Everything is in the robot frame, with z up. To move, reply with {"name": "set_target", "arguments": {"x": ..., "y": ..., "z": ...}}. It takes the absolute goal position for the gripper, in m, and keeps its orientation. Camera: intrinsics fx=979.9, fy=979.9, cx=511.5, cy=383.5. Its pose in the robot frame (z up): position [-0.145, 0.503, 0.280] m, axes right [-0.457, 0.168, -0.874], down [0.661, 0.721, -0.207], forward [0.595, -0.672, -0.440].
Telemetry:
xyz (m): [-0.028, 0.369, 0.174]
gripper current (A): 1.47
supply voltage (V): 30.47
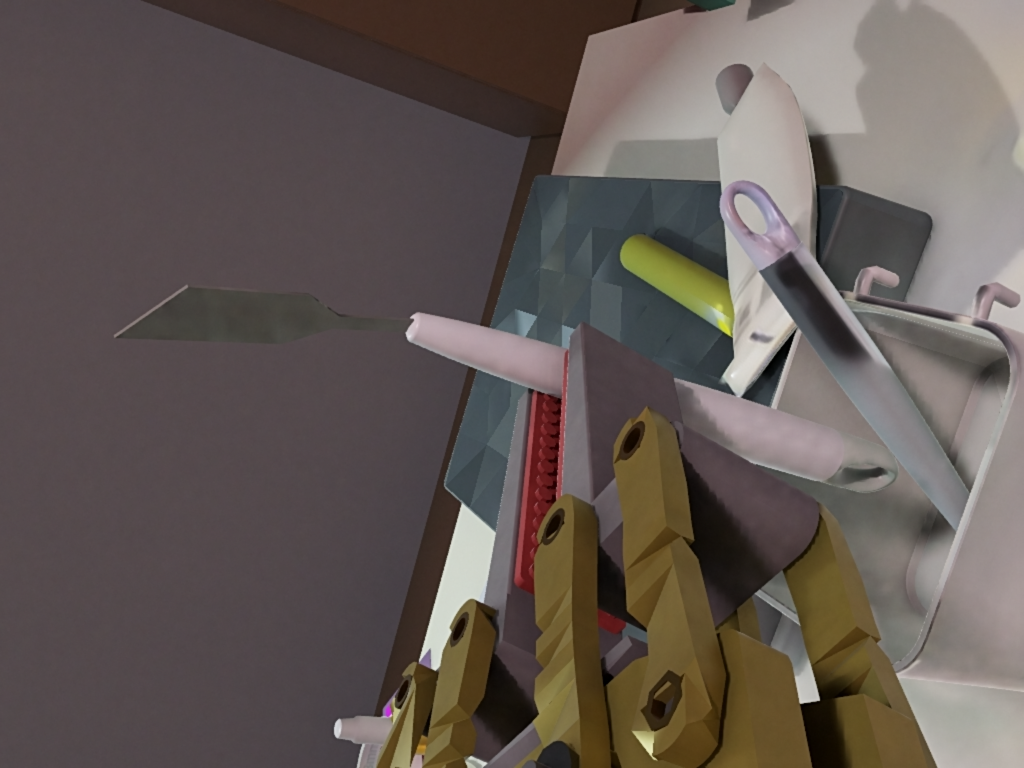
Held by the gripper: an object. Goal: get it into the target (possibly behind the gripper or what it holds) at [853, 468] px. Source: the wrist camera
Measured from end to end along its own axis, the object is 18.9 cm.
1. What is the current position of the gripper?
[-0.028, 0.369, 0.174]
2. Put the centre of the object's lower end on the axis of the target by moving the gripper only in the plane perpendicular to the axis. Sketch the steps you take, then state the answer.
Now at [-0.028, 0.369, 0.174]
Move by [0.009, -0.009, 0.000]
x: -0.028 + 0.009 = -0.019
y: 0.369 - 0.009 = 0.360
z: 0.174 + 0.000 = 0.174
Final answer: {"name": "set_target", "arguments": {"x": -0.019, "y": 0.360, "z": 0.174}}
